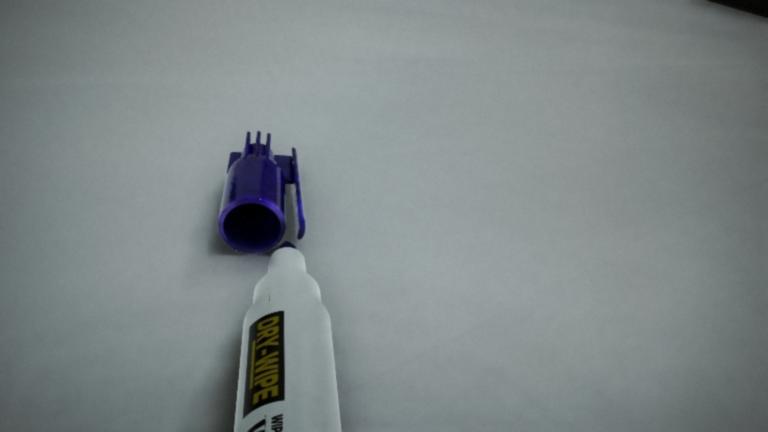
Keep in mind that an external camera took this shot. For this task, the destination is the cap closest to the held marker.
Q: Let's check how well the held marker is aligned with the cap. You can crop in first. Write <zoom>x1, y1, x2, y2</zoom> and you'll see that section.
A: <zoom>200, 120, 430, 350</zoom>
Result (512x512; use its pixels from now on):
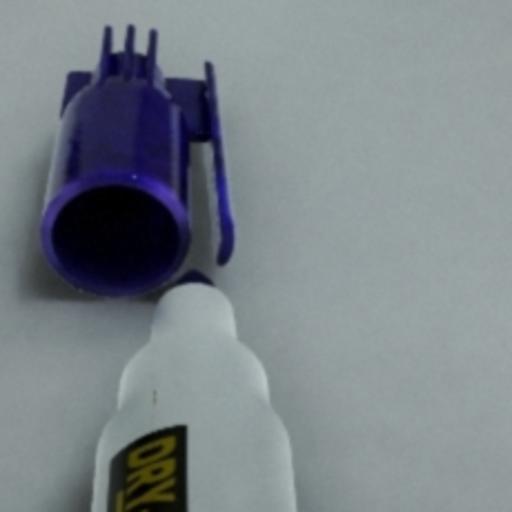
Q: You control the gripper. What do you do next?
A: Tilt the held marker's back end 3.7° further from the camera, pivoting on its leading end. Move the held marker 7.8 mm to the left and 4.1 mm further from the camera. Then slide it straight in.
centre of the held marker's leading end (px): (193, 275)
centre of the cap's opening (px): (116, 238)
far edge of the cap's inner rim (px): (114, 290)
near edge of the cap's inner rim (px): (117, 184)
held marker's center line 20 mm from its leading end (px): (194, 395)
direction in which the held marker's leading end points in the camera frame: [-0.14, -0.47, 0.87]
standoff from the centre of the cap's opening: 12.5 mm
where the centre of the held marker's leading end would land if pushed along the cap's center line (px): (193, 208)
